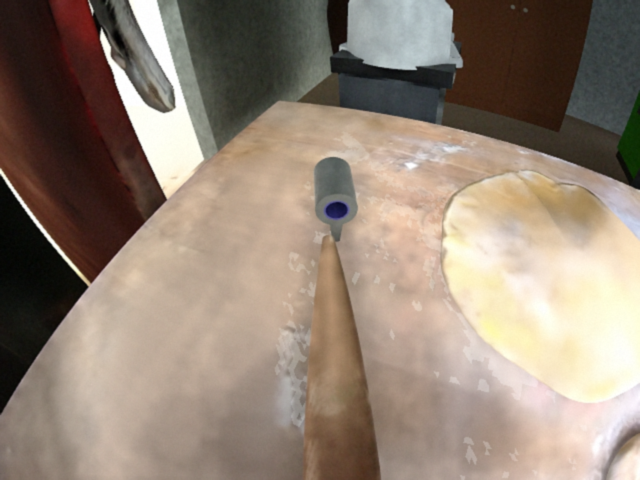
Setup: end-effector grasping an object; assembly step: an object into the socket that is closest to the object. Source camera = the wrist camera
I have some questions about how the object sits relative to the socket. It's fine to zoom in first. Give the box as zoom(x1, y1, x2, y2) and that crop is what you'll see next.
zoom(250, 180, 370, 300)
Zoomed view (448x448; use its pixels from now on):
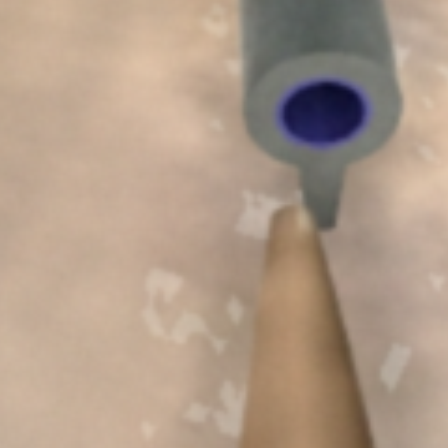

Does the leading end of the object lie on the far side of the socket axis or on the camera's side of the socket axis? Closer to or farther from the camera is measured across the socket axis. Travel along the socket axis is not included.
Far side

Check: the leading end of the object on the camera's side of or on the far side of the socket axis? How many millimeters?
3 mm to the far side

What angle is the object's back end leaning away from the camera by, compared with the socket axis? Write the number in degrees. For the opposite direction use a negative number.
-1.9

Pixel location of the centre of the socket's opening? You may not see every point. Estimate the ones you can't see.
(323, 113)

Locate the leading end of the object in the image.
(292, 214)

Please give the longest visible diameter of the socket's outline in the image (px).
83

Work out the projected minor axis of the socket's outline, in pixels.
61

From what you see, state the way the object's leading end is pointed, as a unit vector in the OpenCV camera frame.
[-0.03, -0.72, 0.69]

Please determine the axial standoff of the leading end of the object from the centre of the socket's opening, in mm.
17

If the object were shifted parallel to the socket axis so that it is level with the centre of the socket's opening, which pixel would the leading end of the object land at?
(285, 130)
